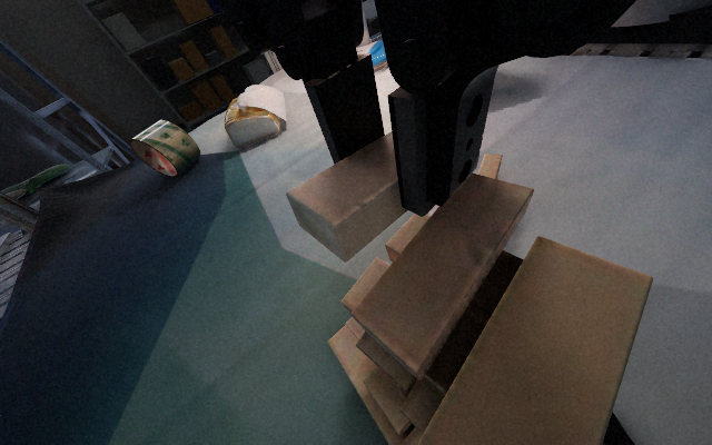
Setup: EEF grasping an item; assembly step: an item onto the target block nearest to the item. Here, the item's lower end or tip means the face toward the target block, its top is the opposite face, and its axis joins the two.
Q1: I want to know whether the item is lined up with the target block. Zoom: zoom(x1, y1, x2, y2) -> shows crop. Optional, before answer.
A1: zoom(260, 65, 640, 445)
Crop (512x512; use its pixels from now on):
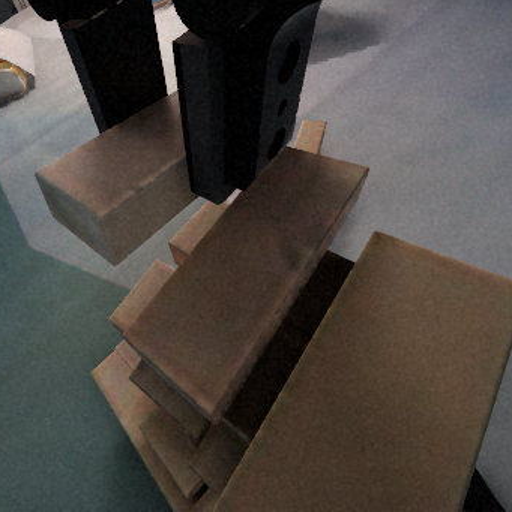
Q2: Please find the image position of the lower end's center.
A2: (183, 163)
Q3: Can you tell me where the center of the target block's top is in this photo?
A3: (254, 245)
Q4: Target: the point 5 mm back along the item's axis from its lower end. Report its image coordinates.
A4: (183, 148)
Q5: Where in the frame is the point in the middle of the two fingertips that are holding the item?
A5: (177, 136)
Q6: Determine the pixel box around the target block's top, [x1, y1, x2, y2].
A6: [118, 141, 373, 421]
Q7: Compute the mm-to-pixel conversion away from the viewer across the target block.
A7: 3.4
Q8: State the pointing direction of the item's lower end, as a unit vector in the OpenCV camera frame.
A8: [0.14, 0.72, 0.68]
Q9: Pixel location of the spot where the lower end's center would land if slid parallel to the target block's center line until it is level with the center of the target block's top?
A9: (188, 188)
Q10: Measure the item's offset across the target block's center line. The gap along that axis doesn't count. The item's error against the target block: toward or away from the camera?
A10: Away
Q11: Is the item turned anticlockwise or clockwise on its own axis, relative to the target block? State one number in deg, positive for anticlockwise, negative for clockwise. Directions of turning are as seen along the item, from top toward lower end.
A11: -2
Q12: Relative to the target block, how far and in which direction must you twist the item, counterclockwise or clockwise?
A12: Twist it 2° counterclockwise.
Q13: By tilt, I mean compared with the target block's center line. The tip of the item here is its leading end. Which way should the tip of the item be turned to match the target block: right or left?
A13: Right
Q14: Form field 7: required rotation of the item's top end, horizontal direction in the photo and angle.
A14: Left, 7°
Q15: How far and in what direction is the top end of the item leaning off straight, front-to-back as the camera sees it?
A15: 7° away from the camera
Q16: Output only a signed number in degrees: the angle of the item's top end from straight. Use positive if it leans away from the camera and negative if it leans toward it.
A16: 7
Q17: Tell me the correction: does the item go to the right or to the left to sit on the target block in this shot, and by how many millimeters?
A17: To the right, 15.7 millimeters
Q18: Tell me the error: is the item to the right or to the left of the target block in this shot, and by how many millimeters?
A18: To the left, 15.7 millimeters
